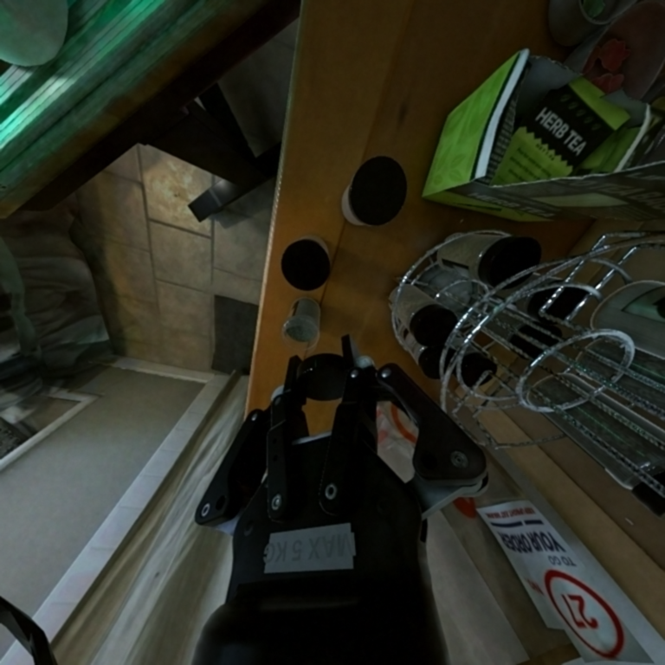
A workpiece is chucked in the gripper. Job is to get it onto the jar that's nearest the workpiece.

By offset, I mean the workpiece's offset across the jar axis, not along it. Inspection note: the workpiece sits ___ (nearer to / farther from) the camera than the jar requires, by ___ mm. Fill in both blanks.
Nearer to, 15 mm
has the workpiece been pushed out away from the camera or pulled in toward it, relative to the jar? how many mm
pulled in toward the camera, 15 mm
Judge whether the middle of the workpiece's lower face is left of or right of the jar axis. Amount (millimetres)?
right, 27 mm
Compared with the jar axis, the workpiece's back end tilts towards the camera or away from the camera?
away
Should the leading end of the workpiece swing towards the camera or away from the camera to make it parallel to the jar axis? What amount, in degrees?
away, 11°
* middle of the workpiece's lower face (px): (325, 372)
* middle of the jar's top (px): (300, 335)
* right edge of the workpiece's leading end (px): (353, 373)
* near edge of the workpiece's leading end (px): (329, 353)
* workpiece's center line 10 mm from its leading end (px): (326, 383)
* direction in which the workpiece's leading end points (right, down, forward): [-0.05, -0.65, 0.76]
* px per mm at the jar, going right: 0.9
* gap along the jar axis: 79 mm
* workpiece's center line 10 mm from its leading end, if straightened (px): (325, 381)
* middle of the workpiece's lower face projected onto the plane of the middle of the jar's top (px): (325, 326)
